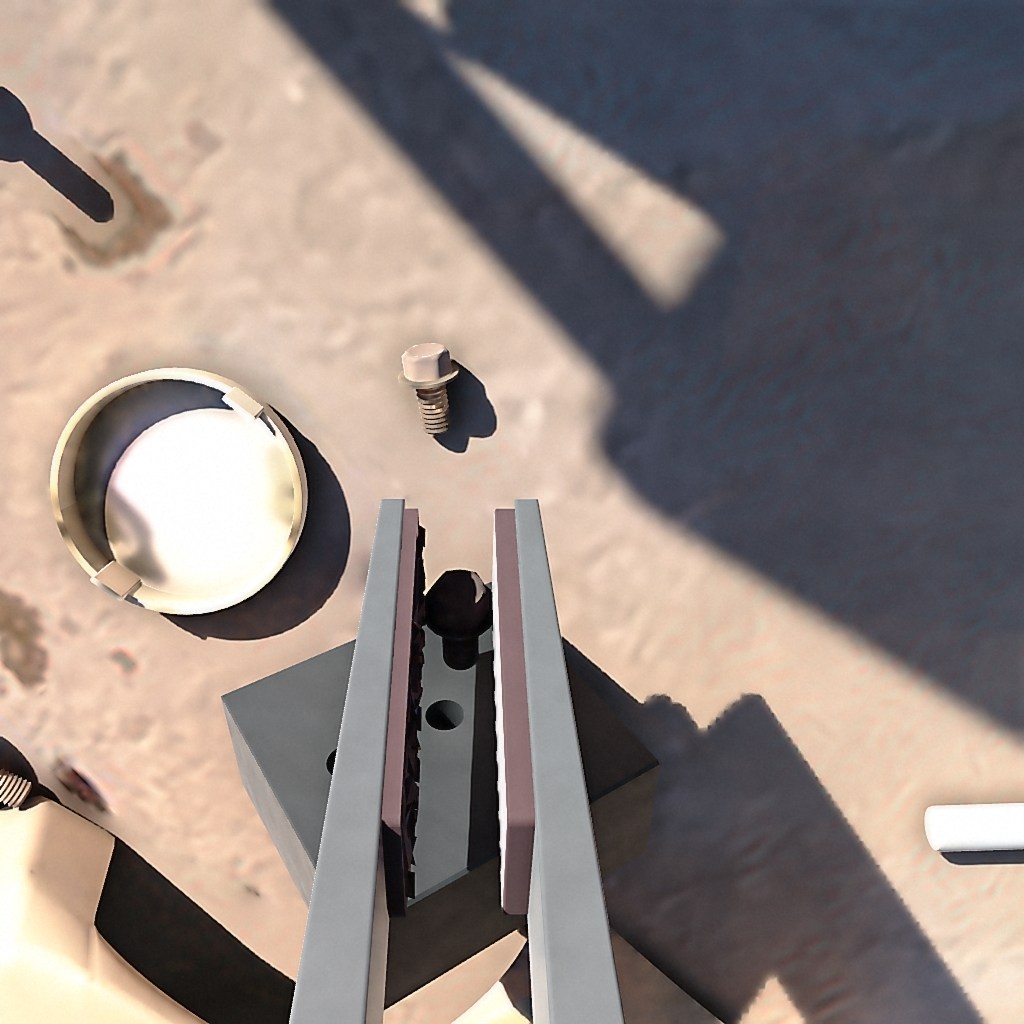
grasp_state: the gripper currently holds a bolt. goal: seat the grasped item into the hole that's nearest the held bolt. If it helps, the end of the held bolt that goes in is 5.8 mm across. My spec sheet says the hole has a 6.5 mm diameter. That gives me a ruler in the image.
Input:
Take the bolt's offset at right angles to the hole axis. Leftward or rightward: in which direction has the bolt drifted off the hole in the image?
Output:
Rightward

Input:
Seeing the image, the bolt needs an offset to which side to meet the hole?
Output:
The left

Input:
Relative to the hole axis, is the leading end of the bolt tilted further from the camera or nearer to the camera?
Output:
further

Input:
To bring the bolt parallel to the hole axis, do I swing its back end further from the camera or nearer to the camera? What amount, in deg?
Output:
10° further

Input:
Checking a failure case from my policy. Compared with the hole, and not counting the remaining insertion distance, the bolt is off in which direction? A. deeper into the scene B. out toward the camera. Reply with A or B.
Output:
A
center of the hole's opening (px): [444, 714]
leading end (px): [460, 657]
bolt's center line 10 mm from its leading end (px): [459, 621]
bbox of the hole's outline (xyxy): [425, 699, 464, 730]
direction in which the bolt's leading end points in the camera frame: [-0.02, 0.67, 0.74]
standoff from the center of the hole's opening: 10.2 mm
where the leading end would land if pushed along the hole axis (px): [462, 699]
